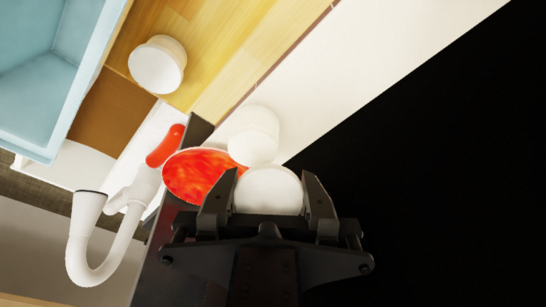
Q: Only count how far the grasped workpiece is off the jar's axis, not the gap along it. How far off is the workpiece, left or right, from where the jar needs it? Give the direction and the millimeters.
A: 14.2 mm right
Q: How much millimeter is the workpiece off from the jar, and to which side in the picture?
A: 14.2 mm to the right
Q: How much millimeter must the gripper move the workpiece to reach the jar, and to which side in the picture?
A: 14.2 mm to the left
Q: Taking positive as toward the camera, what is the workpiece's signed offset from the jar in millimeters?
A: +3.6 mm
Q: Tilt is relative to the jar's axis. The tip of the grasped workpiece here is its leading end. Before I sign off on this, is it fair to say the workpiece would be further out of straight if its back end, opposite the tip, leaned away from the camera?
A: No
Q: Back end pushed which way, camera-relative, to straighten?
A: Away from the camera.
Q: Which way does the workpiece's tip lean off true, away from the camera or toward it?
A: Away
